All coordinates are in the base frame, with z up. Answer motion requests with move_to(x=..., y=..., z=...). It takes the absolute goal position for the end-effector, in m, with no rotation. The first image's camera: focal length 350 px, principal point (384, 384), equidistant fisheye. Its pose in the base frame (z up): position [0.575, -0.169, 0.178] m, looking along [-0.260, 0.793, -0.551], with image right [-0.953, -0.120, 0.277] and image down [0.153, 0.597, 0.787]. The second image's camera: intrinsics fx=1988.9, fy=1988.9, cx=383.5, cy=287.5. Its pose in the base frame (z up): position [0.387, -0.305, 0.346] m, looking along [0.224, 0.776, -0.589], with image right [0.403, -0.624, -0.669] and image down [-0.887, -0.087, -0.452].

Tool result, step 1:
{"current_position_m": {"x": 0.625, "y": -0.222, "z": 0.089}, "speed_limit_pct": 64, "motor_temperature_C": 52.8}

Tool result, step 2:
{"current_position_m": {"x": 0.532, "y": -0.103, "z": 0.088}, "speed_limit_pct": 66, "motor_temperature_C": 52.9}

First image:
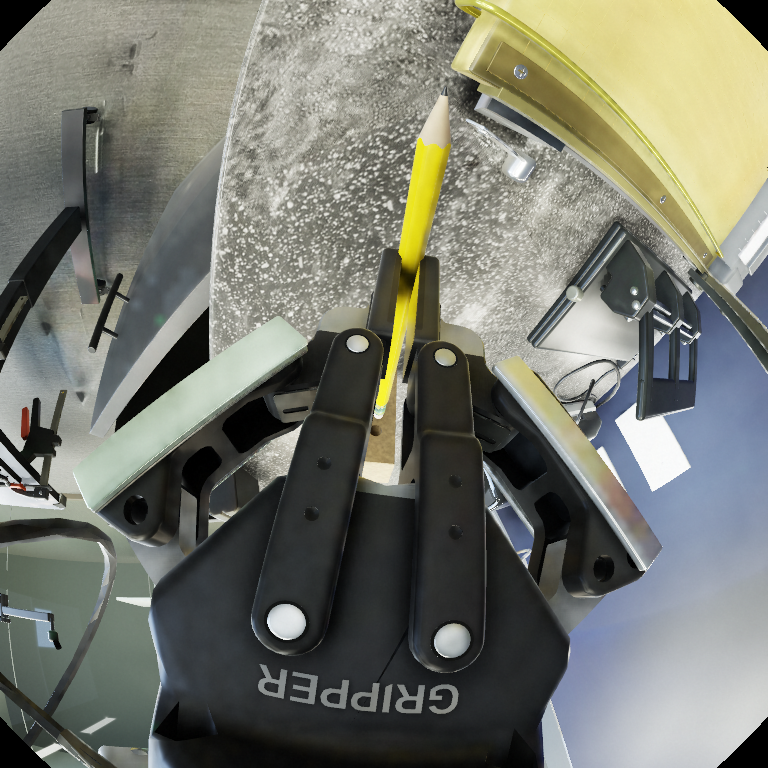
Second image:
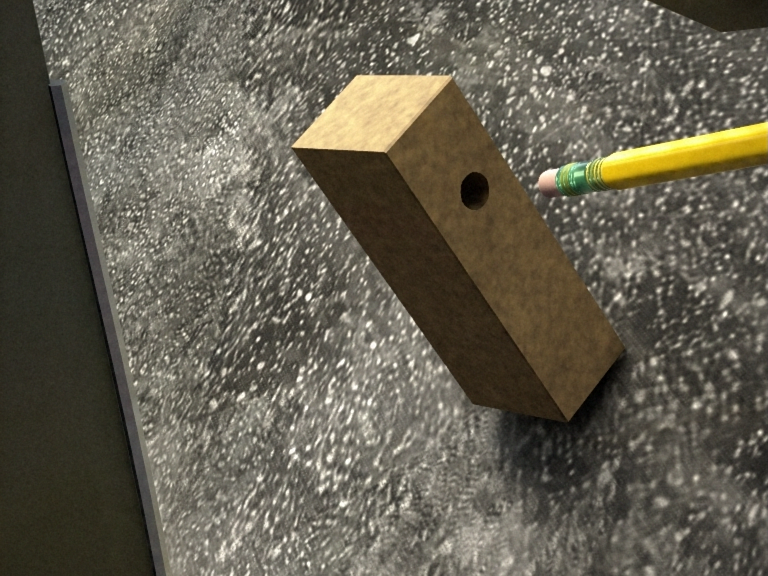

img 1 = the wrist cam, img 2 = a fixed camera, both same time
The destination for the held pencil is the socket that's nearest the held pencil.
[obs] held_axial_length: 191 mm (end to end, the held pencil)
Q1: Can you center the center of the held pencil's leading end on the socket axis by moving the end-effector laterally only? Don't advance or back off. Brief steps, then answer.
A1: Now at {"x": 0.532, "y": -0.103, "z": 0.088}
Move by {"x": -0.002, "y": 0.000, "z": -0.003}
x: 0.532 - 0.002 = 0.530
y: -0.103 + 0.000 = -0.103
z: 0.088 - 0.003 = 0.085
Final answer: move_to(x=0.530, y=-0.103, z=0.085)
